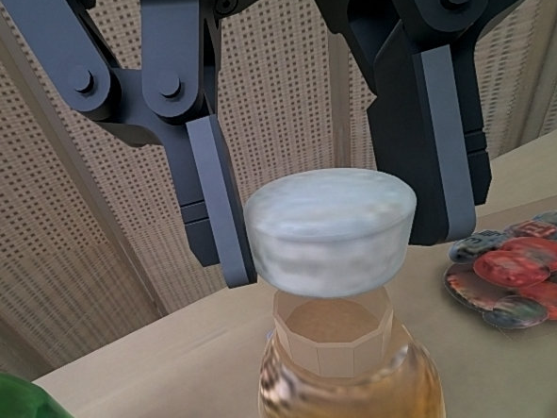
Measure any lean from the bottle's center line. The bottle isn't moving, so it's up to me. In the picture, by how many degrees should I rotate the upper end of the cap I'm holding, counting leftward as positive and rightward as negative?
5°

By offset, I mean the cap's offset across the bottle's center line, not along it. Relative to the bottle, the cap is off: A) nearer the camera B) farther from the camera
B

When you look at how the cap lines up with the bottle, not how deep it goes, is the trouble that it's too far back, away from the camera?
Yes
